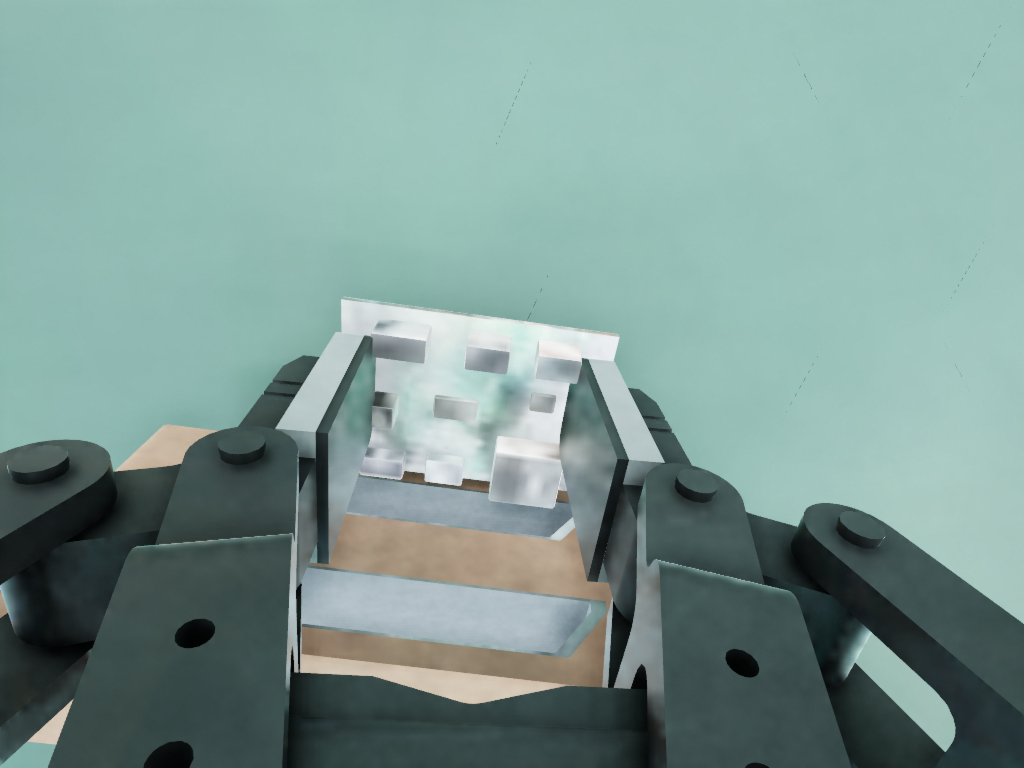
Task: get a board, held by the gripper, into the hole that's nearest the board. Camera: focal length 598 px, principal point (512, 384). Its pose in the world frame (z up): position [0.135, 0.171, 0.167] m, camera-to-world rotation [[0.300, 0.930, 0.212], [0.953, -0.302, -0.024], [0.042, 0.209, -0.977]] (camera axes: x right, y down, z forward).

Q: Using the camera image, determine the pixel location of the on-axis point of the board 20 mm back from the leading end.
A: (470, 408)

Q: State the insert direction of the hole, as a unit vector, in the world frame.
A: [0.87, -0.41, -0.26]

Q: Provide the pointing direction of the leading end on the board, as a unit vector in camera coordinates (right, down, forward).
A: [-0.13, 0.86, 0.50]

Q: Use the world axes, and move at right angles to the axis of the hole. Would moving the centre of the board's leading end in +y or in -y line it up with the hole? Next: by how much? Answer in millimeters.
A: 2.4 mm -y

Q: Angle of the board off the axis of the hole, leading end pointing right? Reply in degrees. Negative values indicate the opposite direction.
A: 0

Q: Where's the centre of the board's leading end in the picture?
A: (461, 486)

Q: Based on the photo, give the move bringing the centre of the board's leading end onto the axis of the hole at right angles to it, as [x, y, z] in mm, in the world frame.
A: [-0.1, -2.4, 3.4]

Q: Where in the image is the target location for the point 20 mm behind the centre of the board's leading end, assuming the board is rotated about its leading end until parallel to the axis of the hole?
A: (471, 405)

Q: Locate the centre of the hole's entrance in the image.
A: (448, 505)

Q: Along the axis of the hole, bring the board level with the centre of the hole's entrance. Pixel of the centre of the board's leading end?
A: (460, 496)

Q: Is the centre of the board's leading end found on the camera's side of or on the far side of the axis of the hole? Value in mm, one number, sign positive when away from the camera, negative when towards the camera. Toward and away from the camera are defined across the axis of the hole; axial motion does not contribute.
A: 3.6

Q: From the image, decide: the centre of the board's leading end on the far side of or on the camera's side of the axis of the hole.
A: Far side

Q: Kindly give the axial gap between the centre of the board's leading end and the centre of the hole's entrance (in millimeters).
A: 2.6

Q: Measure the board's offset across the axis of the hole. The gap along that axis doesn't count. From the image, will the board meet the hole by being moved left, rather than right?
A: Yes

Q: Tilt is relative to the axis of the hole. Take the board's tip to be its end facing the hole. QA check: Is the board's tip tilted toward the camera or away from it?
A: The tip is tilted 3° away from the camera.

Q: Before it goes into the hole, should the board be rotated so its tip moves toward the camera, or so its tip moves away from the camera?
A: It should be rotated so its tip moves toward the camera.

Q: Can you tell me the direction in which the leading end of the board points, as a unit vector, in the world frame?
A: [0.86, -0.40, -0.31]

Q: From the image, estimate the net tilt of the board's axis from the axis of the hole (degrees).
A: 3

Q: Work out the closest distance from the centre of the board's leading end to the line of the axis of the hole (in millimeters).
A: 4.2
